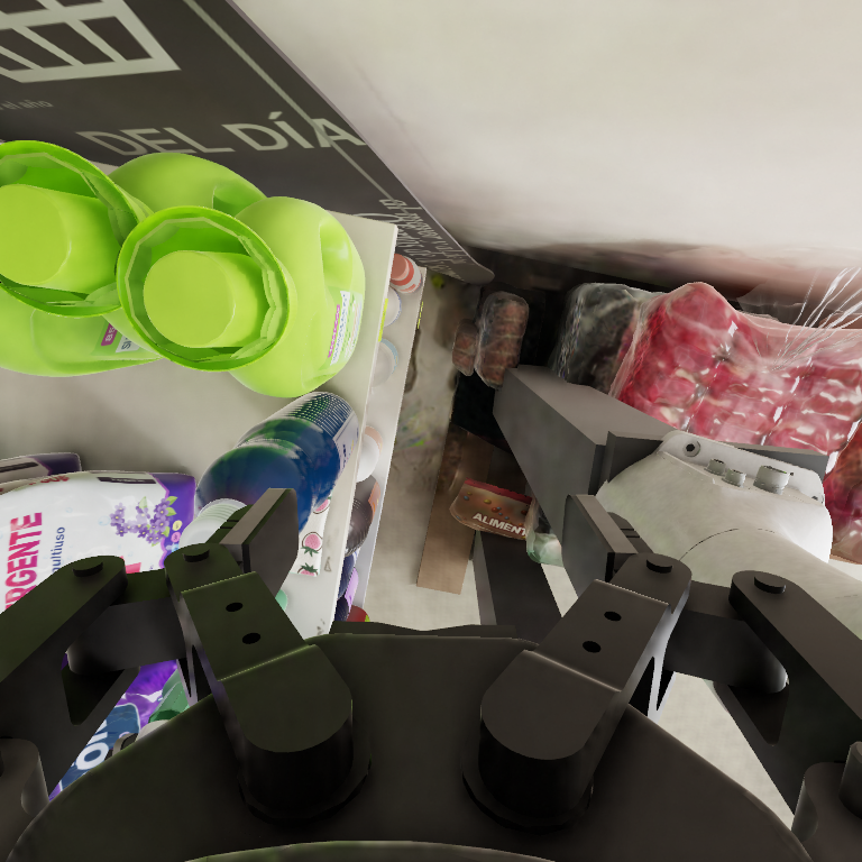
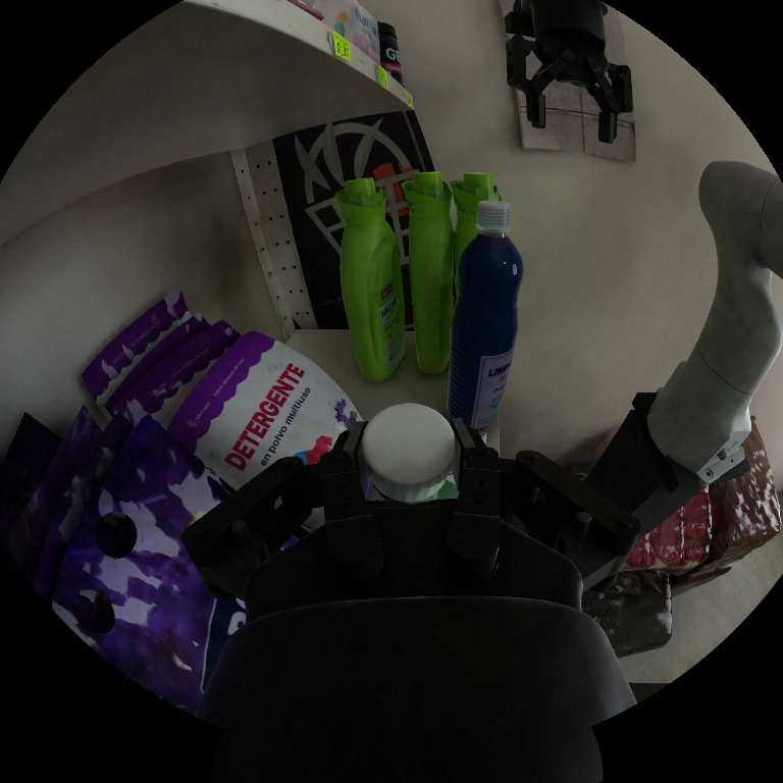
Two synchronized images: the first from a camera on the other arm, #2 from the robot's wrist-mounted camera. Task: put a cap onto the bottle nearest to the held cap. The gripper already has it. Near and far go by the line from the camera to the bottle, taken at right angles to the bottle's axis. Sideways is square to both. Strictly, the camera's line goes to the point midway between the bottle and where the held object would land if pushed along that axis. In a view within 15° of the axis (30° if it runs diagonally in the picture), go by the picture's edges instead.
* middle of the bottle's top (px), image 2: [404, 472]
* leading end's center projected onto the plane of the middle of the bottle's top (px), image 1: [175, 729]
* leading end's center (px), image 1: [170, 737]
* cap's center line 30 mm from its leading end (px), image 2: [409, 443]
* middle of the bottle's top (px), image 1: [171, 729]
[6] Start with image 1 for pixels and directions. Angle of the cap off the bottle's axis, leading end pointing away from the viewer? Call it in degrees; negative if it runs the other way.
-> -9
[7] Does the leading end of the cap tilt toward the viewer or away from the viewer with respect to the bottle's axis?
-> toward
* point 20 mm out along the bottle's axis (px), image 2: [401, 453]
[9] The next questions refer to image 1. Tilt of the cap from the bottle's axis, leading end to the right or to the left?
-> left
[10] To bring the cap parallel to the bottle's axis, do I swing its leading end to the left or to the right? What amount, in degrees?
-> right, 10°
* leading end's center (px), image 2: [408, 465]
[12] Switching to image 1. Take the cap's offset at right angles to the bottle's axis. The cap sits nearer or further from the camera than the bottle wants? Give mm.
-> Nearer, 1.7 mm.
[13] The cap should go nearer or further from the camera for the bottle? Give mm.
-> Further, 1.7 mm.
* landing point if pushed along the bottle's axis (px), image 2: [409, 472]
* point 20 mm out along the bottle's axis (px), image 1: [157, 751]
